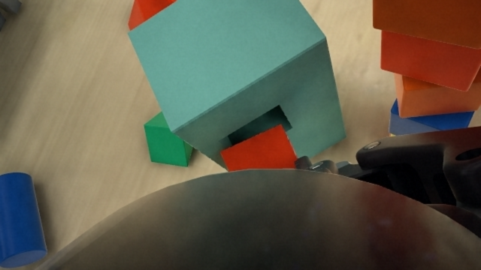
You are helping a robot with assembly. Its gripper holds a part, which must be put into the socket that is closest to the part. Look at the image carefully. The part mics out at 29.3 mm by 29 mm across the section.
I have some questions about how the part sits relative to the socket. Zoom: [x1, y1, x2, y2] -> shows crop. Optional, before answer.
[170, 70, 310, 210]
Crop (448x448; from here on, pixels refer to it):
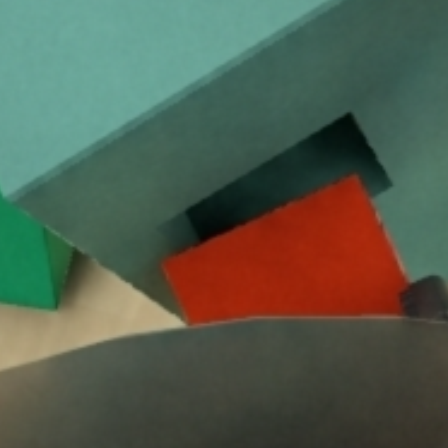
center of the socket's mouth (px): (281, 205)
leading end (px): (282, 249)
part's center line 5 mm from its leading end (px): (294, 279)
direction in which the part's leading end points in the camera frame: [-0.33, -0.85, 0.41]
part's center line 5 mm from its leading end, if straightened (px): (297, 277)
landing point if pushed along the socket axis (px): (269, 226)
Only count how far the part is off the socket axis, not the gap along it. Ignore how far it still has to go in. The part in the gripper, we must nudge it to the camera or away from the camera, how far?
To the camera, 4.5 mm.
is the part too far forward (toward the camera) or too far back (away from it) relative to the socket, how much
too far back, 4.5 mm
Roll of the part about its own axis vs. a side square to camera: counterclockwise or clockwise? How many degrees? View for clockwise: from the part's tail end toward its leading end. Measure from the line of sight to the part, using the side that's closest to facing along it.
6° counterclockwise
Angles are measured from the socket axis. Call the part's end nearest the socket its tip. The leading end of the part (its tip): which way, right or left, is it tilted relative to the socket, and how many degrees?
Right, 6°
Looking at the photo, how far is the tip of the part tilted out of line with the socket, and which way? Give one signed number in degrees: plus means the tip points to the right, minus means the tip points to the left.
6°
